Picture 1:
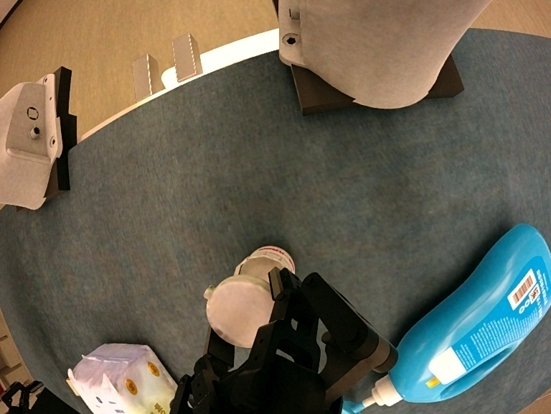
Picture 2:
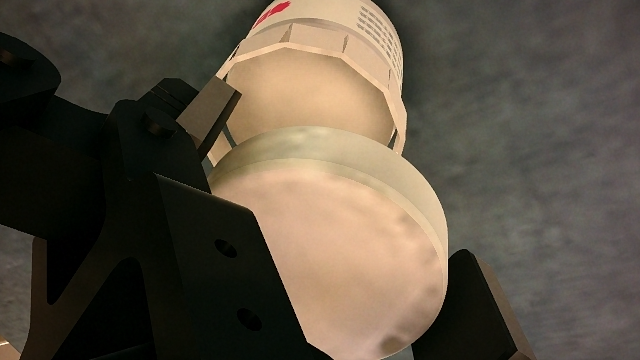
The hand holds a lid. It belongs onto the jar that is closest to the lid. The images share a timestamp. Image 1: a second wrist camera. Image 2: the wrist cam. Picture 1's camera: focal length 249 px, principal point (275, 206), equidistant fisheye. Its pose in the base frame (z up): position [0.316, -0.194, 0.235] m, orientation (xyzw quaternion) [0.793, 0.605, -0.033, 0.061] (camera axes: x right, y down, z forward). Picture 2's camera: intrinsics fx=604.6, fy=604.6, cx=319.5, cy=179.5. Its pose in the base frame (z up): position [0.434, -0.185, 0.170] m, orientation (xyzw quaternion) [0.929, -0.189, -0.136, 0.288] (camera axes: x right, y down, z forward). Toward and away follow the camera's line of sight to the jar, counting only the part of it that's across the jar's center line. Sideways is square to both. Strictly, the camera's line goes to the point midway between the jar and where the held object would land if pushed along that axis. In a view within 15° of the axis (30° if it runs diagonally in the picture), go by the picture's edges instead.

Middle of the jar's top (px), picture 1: (262, 285)
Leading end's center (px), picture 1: (246, 308)
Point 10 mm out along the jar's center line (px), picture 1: (260, 289)
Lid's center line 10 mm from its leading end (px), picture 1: (244, 314)
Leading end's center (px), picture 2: (320, 233)
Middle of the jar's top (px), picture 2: (300, 141)
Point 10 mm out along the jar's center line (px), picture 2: (292, 164)
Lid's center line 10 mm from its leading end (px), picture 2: (312, 265)
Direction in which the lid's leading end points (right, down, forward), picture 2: [0.17, -0.56, 0.81]
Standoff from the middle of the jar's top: 27.5 mm
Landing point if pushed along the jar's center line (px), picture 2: (336, 160)
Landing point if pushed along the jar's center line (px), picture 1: (254, 293)

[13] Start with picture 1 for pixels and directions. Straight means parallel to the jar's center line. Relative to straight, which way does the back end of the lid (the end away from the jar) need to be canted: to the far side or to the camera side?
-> Far side

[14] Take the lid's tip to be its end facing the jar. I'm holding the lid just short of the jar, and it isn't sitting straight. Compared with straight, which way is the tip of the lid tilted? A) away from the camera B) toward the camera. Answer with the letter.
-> A

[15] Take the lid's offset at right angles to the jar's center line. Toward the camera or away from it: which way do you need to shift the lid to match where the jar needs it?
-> Toward

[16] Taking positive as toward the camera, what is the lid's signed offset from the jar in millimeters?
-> -10.0 mm
